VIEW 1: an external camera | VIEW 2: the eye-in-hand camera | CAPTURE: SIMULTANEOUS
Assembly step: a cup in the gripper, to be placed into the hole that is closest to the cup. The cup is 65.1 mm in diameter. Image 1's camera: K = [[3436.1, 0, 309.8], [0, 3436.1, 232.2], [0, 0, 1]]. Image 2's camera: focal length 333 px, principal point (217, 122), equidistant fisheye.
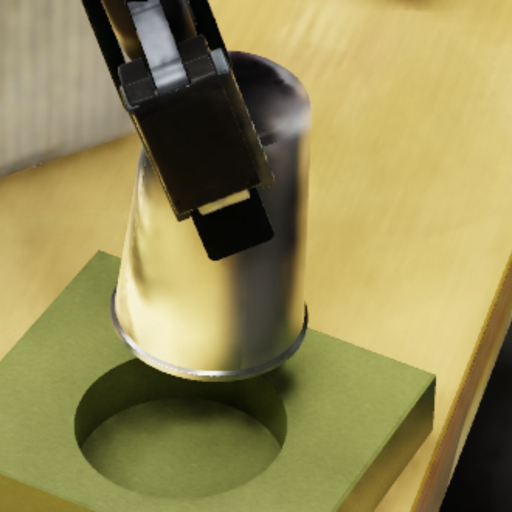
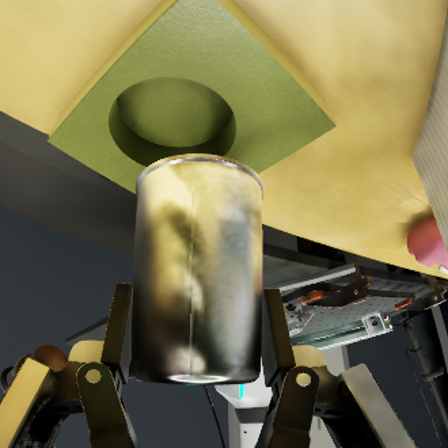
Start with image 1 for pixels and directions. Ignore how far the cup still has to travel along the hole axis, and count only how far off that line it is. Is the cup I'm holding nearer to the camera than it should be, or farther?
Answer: It's farther than it should be.

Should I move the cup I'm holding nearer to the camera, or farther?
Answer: I should move it nearer.

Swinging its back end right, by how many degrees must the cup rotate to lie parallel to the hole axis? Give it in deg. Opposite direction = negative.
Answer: -4.3

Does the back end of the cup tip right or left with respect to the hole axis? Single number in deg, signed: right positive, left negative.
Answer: +4.3

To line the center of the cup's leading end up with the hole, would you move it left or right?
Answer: left

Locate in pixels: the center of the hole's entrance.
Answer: (180, 423)

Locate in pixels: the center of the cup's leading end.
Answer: (209, 314)

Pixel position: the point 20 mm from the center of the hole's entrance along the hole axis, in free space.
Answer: (180, 379)

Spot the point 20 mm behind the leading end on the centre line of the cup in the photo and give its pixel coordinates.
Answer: (213, 268)

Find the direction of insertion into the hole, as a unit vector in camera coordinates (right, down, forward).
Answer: [-0.02, 0.76, 0.65]

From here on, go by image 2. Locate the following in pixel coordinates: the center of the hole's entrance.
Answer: (171, 130)

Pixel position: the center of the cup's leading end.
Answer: (199, 193)

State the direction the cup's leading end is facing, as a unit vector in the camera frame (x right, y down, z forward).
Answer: [-0.01, -0.72, 0.70]

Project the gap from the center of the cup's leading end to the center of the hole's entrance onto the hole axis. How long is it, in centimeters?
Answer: 3.1 cm

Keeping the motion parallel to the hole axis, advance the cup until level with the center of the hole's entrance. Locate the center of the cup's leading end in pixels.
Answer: (200, 149)

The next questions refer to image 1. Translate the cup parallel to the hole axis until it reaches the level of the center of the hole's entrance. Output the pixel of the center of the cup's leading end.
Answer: (208, 383)
